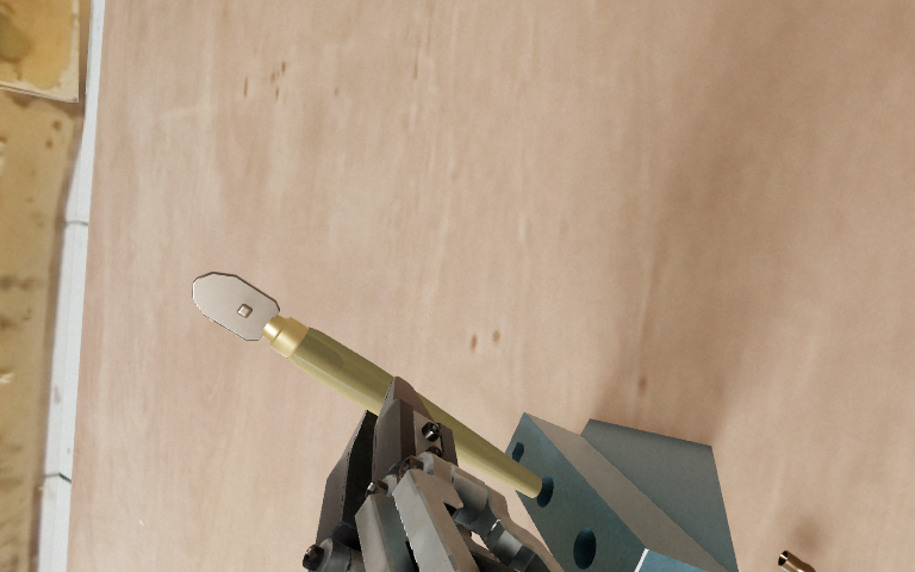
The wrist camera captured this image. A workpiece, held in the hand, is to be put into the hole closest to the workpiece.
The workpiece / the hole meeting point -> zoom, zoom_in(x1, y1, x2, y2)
zoom_in(450, 390, 590, 530)
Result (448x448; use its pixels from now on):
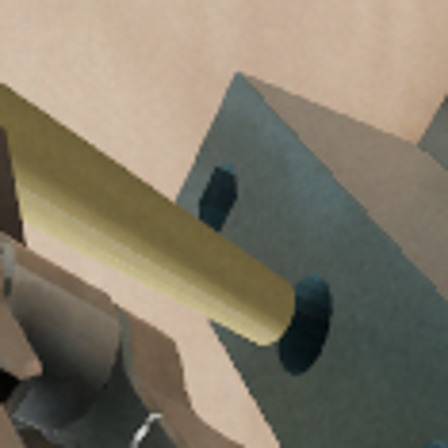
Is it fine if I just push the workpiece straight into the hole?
No. Swing the workpiece's back end 8.4° toward the bottom of the picture and 10.6° further from the camera, pivoting on its leading end. Shift the workpiece 1.9 mm further from the camera. Then push it straight in.
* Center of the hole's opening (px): (304, 324)
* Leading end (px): (271, 311)
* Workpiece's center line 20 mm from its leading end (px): (158, 243)
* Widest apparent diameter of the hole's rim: 103 px
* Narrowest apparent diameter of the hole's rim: 50 px
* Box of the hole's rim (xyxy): [277, 274, 331, 375]
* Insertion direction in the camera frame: [0.89, 0.41, 0.19]
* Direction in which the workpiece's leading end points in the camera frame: [0.76, 0.57, 0.31]
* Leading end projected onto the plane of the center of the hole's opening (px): (311, 327)
